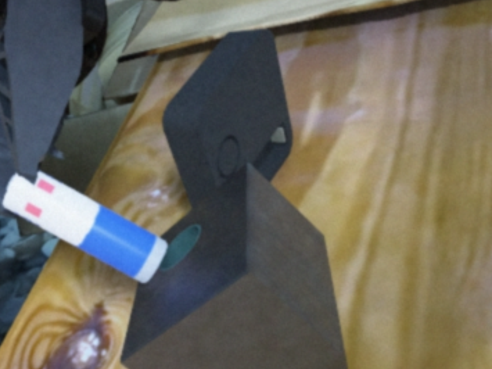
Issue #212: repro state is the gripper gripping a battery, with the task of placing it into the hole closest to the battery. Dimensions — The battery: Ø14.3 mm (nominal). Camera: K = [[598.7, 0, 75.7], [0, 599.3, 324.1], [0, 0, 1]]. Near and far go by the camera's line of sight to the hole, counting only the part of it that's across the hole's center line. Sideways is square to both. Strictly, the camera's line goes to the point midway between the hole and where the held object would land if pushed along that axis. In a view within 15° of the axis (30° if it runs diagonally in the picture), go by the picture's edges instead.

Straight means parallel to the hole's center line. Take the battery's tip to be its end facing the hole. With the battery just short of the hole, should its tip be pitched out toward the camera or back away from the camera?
Back away from the camera
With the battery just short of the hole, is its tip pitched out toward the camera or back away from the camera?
Out toward the camera
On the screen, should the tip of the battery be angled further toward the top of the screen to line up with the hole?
No
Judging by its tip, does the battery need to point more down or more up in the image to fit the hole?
down
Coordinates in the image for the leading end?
x=156, y=263
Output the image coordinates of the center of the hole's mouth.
x=179, y=247
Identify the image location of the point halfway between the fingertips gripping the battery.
x=39, y=207
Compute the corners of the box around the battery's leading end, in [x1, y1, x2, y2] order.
[144, 242, 169, 284]
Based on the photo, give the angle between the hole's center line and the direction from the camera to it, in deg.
71
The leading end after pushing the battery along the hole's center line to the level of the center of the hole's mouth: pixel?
x=161, y=268
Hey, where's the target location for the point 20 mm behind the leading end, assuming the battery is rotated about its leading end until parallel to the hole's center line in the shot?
x=107, y=221
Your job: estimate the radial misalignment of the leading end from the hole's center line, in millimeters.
8.0
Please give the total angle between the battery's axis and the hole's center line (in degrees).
14
